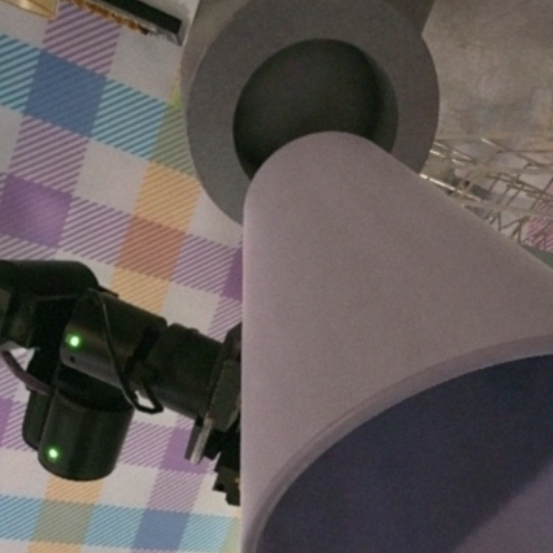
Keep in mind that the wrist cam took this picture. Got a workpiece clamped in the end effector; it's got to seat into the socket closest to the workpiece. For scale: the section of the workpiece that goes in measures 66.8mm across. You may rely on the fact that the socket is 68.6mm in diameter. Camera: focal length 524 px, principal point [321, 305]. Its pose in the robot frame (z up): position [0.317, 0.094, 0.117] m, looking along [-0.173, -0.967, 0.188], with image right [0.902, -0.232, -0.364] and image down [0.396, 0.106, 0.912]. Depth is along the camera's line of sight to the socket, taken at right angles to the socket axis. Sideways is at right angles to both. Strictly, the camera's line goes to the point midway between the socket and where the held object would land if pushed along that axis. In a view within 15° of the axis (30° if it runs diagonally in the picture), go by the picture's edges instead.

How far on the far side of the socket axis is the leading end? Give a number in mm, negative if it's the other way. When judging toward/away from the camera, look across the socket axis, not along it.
13
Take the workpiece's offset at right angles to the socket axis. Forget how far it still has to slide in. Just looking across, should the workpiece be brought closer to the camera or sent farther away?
closer
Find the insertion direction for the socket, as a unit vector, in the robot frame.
[-0.58, -0.74, -0.33]
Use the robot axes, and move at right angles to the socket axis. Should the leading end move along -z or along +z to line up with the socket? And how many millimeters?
-z, 17 mm
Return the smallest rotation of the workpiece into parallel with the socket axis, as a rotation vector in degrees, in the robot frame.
[1, 0, -2]
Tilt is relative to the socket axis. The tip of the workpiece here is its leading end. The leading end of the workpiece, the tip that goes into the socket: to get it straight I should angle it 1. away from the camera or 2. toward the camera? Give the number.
2
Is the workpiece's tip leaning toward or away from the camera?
It's leaning away from the camera.
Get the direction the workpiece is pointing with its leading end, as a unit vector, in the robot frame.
[-0.56, -0.77, -0.31]
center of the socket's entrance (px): [318, 131]
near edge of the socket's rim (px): [275, 52]
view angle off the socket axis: 24.2 degrees
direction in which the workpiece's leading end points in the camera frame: [-0.22, -0.59, 0.78]
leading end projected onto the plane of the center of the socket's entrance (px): [305, 173]
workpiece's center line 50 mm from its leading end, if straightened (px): [364, 288]
